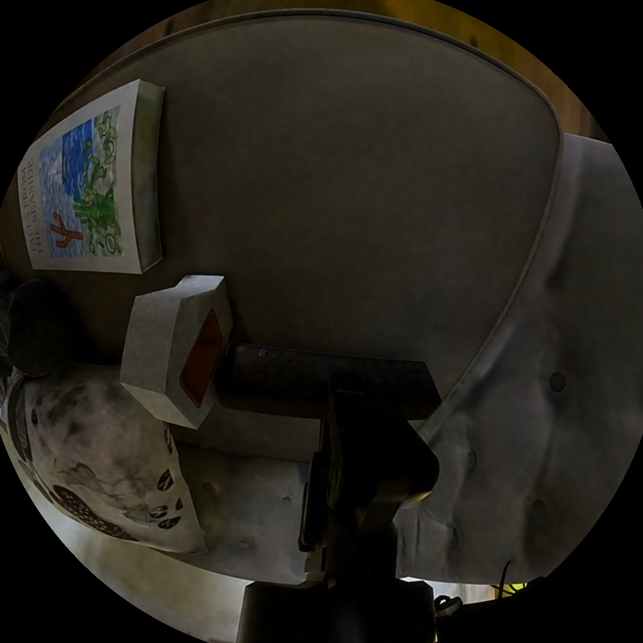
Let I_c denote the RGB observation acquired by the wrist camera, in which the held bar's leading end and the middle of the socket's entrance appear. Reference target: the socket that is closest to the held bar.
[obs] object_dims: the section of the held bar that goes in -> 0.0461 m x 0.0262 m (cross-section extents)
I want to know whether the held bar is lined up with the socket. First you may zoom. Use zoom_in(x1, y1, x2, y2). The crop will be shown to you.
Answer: zoom_in(140, 200, 460, 520)
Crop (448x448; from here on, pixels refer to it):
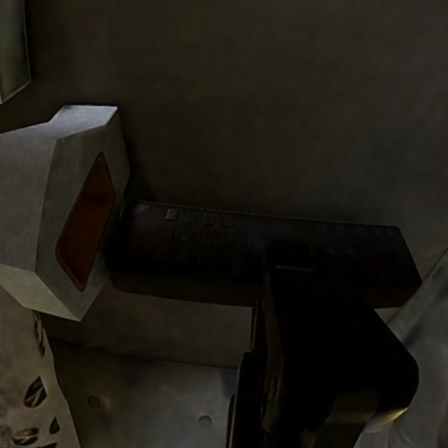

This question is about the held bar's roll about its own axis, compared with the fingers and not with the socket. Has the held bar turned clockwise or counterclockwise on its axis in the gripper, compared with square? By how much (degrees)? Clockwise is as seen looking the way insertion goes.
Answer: 8° counterclockwise

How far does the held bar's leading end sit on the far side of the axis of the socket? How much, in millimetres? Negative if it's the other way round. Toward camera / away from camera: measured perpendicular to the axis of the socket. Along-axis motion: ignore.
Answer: 33

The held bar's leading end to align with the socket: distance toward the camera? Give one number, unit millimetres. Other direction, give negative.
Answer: 33

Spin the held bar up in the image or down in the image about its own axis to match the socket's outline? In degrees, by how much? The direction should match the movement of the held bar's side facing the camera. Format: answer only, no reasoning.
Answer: 8° down

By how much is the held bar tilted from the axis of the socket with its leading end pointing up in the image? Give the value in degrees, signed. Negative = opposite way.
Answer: 1

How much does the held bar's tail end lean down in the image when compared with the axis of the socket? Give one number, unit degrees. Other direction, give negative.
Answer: 1

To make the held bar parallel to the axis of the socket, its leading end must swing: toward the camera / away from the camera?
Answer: away

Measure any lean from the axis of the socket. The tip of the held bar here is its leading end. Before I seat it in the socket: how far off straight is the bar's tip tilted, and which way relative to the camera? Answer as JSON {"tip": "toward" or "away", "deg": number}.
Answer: {"tip": "toward", "deg": 4}
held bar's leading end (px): (117,243)
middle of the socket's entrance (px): (90,220)
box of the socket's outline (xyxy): [56, 153, 114, 288]
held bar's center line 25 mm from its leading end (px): (164,249)
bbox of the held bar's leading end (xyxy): [101, 198, 130, 290]
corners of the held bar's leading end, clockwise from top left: (126,198), (130,228), (110,290), (101,261)
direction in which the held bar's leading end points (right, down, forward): [-0.99, -0.12, -0.11]
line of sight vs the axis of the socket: 65°
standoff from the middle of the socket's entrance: 2 mm
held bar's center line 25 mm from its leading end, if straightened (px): (163,248)
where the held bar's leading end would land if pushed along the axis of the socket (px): (114,242)
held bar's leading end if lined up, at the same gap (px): (94,220)
